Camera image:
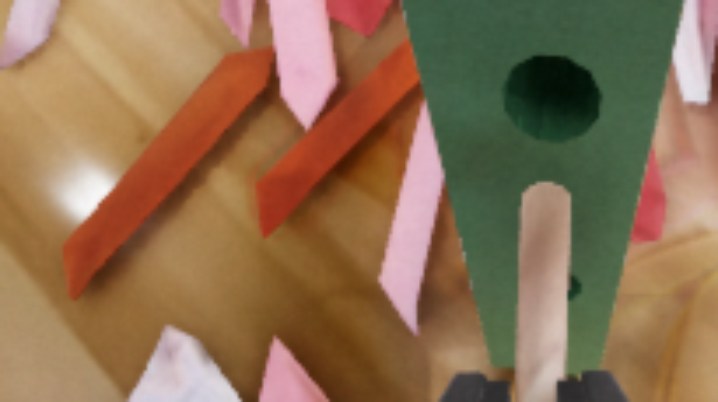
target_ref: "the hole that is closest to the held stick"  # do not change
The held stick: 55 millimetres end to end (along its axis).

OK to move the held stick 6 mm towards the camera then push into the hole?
Not yet. Swing the held stick's back end 6.5° left and 12.4° towards the camera, pivoting on its leading end. Then make that move, and slide it straight in.
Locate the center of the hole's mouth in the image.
(551, 102)
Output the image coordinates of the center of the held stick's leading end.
(546, 193)
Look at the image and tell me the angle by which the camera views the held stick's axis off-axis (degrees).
63.8
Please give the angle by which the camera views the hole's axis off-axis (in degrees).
44.2
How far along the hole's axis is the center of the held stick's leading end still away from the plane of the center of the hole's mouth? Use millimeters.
8 mm
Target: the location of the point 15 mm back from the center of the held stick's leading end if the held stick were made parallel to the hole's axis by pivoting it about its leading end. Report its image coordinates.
(532, 291)
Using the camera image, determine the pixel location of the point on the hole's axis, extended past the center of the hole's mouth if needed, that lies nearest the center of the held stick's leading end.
(542, 157)
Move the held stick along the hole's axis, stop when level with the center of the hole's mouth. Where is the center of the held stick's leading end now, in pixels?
(554, 141)
